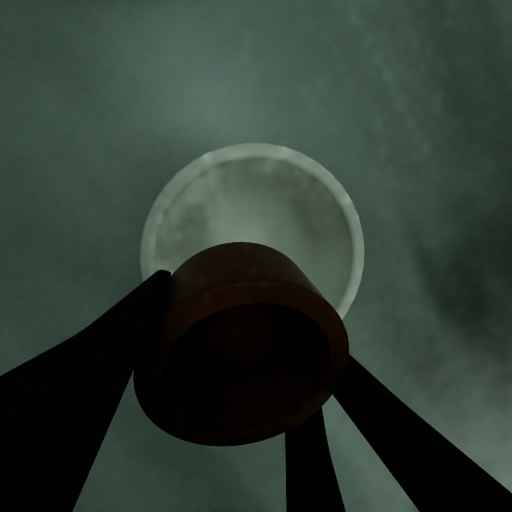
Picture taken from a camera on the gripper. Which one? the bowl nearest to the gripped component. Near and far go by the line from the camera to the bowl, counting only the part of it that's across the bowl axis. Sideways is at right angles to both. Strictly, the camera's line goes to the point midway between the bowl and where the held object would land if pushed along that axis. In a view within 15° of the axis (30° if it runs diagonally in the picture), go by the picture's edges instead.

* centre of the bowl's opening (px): (259, 263)
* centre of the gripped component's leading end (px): (238, 310)
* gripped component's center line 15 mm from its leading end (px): (244, 342)
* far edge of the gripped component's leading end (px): (260, 359)
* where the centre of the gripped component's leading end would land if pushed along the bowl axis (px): (235, 289)
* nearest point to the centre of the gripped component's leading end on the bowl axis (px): (270, 275)
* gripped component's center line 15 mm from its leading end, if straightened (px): (241, 332)
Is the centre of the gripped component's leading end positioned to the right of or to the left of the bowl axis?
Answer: left
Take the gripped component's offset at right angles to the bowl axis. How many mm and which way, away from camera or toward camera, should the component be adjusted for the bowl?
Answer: 6.6 mm toward the camera.
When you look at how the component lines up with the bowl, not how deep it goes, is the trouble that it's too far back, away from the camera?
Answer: Yes
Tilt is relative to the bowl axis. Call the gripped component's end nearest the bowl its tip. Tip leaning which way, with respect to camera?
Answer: Toward the camera.
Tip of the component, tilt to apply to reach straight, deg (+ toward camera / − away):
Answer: -13°
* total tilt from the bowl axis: 13°
